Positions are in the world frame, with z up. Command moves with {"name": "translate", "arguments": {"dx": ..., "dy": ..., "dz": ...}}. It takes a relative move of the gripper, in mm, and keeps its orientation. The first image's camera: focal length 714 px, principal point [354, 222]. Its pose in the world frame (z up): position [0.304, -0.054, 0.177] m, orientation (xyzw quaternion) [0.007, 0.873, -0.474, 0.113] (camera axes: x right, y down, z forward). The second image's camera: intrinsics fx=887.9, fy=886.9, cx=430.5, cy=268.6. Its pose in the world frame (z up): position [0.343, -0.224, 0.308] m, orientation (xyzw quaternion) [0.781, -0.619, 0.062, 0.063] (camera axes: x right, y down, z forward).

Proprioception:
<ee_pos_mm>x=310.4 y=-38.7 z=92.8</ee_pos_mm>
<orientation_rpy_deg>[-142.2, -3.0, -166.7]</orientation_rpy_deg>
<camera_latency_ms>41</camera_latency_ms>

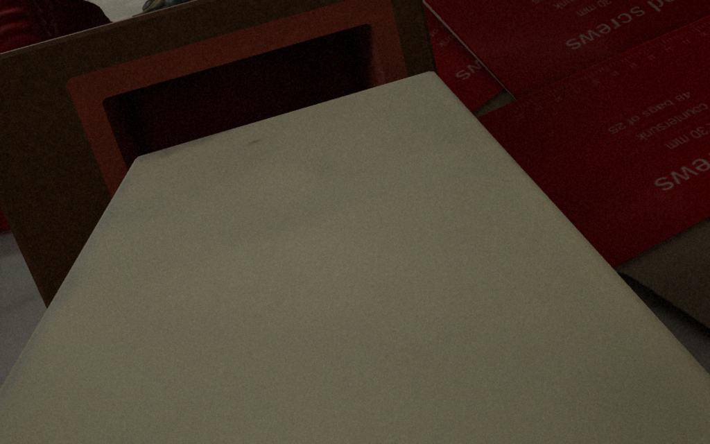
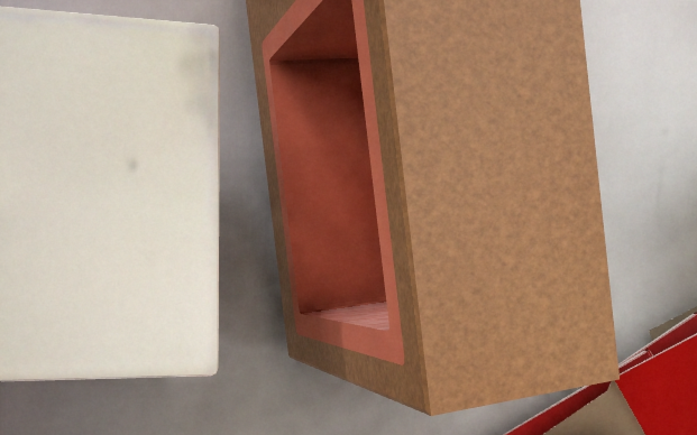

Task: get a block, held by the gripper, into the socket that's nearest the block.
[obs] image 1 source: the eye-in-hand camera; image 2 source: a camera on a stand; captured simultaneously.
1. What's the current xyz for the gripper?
x=310.4 y=-38.7 z=92.8
